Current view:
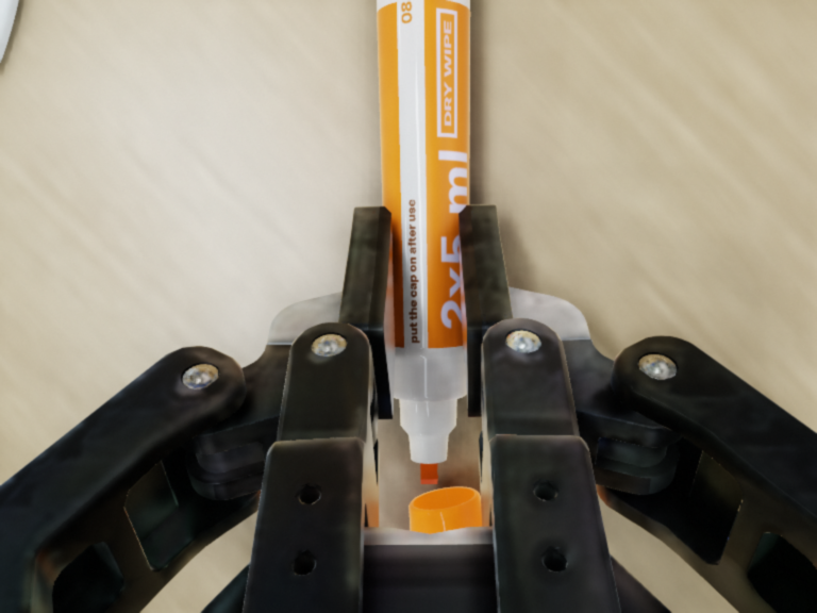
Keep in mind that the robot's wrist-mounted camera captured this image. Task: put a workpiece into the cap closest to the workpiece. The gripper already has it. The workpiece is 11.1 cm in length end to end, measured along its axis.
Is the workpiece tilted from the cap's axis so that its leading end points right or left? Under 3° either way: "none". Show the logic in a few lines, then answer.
Leading end at (429, 486)
50 mm back along its center line: (426, 240)
If it were straight, that would be at (385, 244)
The difference has a component of 40.2 px right
At about 5.01 px/mm, that's 40.2 / 5.01 = 8.0 mm
Its tail end leans asin(8.0 / 50) = 9° that way, so its leading end points left
So: left
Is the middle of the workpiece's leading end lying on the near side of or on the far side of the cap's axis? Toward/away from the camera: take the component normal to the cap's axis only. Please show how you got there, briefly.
Leading end at (429, 486), cap at (443, 498)
Gap along the axis ≈ 4.0 mm
Pushed straight in, it lands at (432, 505)
Its miss has a component of 4.8 px to the near side
Scale that way ≈ 1.52 px/mm
Offset = 4.8 / 1.52 = 3.2 mm
So: near side
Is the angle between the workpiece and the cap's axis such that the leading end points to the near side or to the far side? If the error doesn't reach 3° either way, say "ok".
ok
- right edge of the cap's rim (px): (474, 492)
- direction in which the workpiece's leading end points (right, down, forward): [0.01, 1.00, 0.07]
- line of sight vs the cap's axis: 73°
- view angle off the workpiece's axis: 73°
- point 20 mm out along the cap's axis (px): (427, 404)
